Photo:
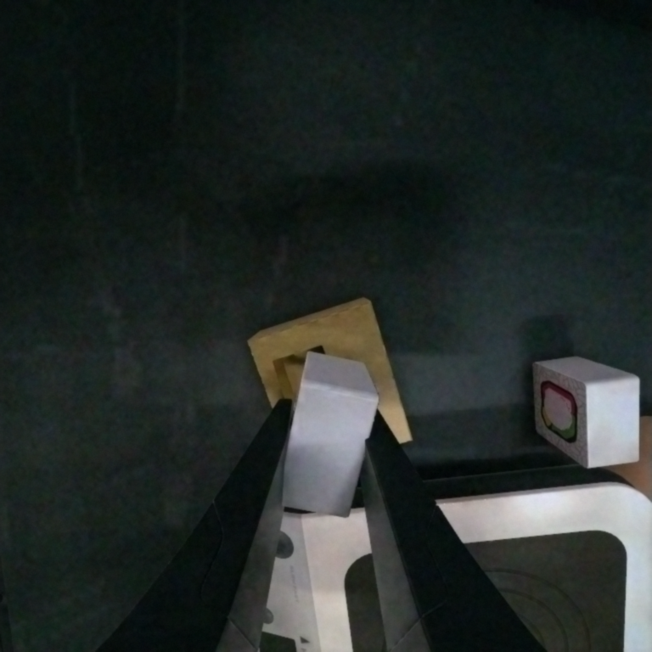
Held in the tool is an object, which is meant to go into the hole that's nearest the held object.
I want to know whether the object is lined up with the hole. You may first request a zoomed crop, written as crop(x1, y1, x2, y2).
crop(200, 290, 400, 490)
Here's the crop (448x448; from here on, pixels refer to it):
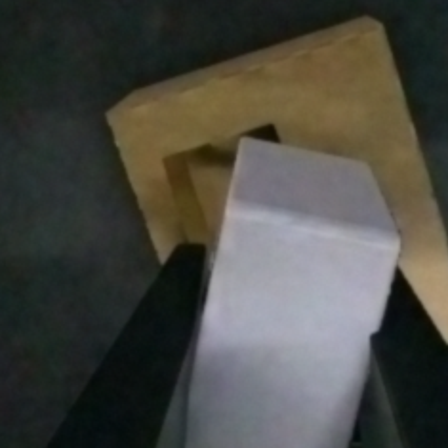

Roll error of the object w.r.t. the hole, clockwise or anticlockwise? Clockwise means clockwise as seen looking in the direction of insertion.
Clockwise
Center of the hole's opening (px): [250, 235]
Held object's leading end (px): [280, 254]

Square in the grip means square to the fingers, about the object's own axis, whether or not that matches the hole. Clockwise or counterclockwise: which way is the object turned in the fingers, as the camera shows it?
clockwise

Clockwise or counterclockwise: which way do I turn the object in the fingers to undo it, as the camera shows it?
counterclockwise
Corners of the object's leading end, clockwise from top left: [241, 133], [368, 160], [316, 368], [196, 344]

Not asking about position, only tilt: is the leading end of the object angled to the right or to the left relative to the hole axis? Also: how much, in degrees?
1 degree left
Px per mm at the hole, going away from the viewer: 5.3
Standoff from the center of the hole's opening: 15 mm
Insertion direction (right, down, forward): [0.00, -0.16, 0.99]
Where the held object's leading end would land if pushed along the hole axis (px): [280, 221]

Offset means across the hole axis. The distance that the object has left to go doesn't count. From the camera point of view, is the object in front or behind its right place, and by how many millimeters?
In front, 3 mm
